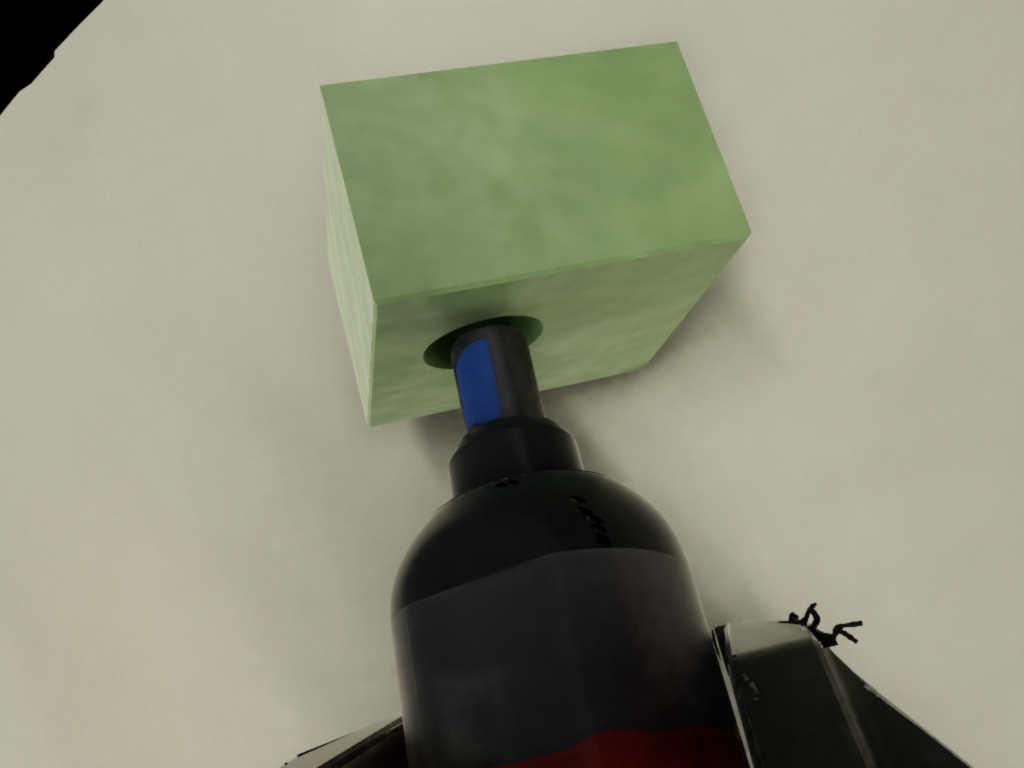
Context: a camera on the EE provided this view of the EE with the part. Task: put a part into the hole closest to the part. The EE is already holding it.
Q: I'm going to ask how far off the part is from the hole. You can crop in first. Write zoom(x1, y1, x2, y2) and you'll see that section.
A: zoom(90, 208, 650, 768)
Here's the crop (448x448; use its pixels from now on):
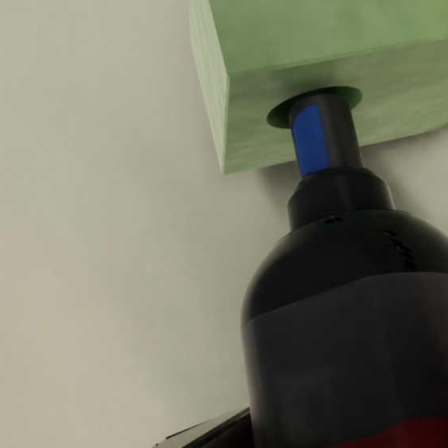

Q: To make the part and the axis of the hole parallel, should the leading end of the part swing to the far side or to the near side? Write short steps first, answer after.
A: If it were straight, the part would be seen about 70° from end-on
It's seen about 58° from end-on
Its back end leans 70 - 58 = 12° to the near side, so its leading end points to the far side
So: Near side

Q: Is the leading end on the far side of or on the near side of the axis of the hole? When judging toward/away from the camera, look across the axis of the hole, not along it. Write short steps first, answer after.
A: Leading end at (318, 110), hole at (314, 108)
Gap along the axis ≈ 2.9 mm
Pushed straight in, it lands at (314, 94)
Its miss has a component of 13.4 px to the near side
Scale that way ≈ 2.04 px/mm
Offset = 13.4 / 2.04 = 6.6 mm
So: Near side

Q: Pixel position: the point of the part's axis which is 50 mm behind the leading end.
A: (385, 419)

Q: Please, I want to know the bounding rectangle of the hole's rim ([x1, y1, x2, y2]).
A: [266, 86, 362, 128]

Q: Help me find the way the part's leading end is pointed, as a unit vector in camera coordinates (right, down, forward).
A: [-0.19, -0.85, 0.49]

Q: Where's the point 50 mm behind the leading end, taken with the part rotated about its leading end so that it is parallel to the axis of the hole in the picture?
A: (406, 417)

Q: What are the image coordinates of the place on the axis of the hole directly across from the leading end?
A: (319, 123)

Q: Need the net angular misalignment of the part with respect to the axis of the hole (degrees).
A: 13°
